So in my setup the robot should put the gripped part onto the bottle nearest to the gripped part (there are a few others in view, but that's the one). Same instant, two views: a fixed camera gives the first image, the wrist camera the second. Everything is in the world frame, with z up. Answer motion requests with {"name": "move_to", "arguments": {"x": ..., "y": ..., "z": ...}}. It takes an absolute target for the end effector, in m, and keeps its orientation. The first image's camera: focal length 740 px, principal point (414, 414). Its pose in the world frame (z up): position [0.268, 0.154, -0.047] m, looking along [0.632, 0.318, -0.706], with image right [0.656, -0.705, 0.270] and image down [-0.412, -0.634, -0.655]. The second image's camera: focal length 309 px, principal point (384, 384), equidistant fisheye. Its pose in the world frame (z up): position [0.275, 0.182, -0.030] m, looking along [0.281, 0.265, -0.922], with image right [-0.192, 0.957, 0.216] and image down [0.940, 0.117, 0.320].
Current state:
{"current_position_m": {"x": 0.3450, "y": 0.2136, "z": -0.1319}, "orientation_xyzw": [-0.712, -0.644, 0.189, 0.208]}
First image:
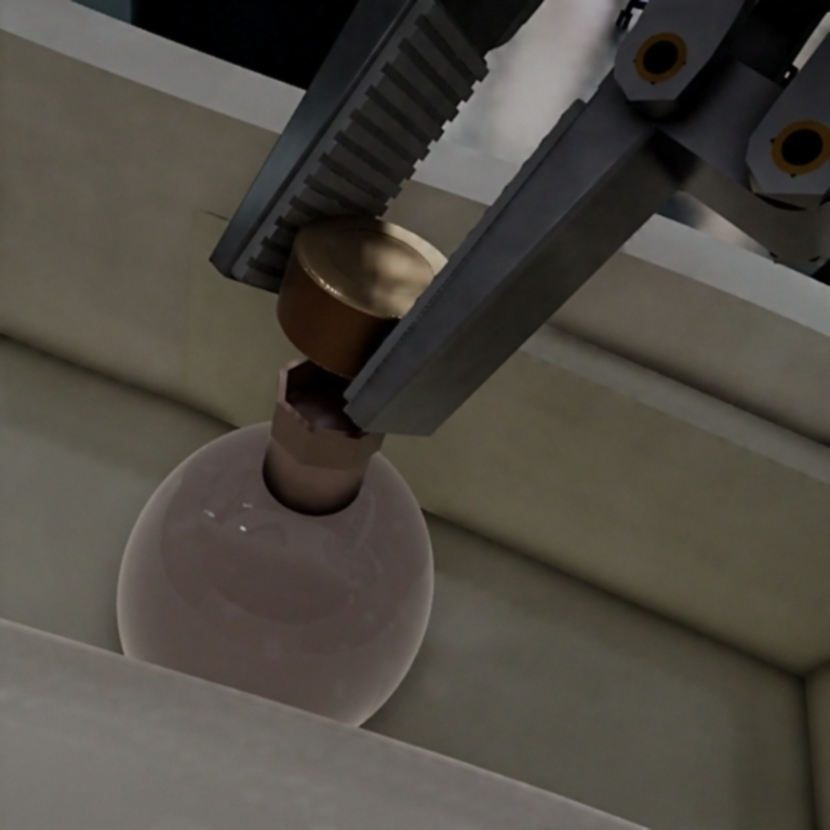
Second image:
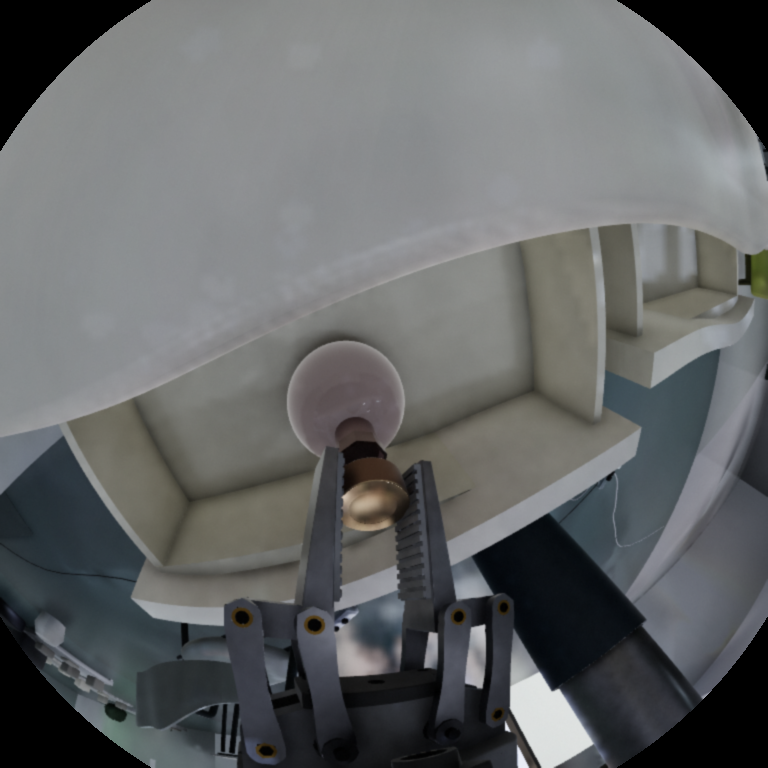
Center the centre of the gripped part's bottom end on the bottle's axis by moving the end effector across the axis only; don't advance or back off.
{"name": "move_to", "arguments": {"x": 0.3453, "y": 0.2142, "z": -0.1319}}
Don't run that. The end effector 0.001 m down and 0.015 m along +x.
{"name": "move_to", "arguments": {"x": 0.3600, "y": 0.2136, "z": -0.1329}}
